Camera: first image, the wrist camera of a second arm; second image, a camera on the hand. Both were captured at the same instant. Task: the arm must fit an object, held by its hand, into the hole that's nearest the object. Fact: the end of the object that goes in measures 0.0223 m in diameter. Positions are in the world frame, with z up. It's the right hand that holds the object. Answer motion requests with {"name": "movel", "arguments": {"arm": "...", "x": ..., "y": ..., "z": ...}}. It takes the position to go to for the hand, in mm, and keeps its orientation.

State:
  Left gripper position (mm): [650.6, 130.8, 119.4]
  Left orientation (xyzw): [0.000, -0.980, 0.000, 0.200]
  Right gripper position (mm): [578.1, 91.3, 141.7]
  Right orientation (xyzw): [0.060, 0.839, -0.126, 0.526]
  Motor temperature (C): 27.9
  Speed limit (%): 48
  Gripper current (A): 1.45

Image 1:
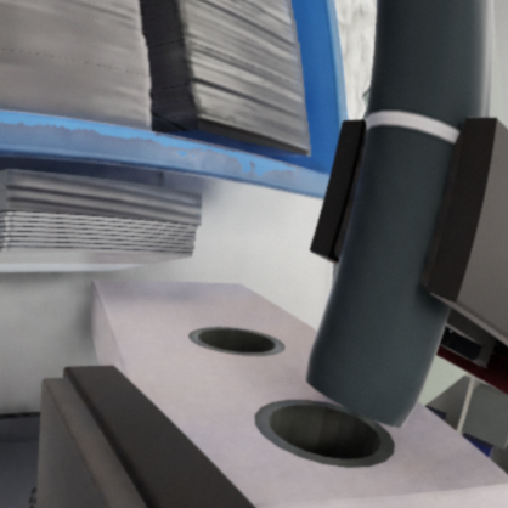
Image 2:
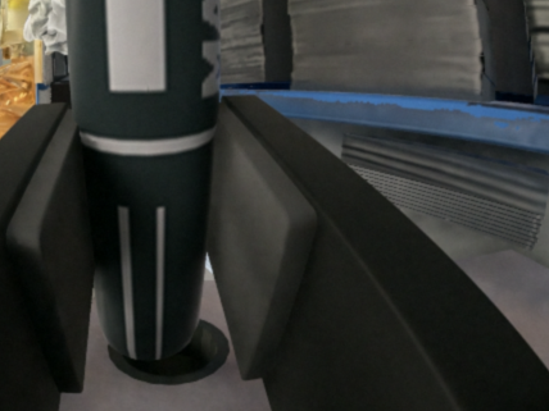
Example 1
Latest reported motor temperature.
27.9 C
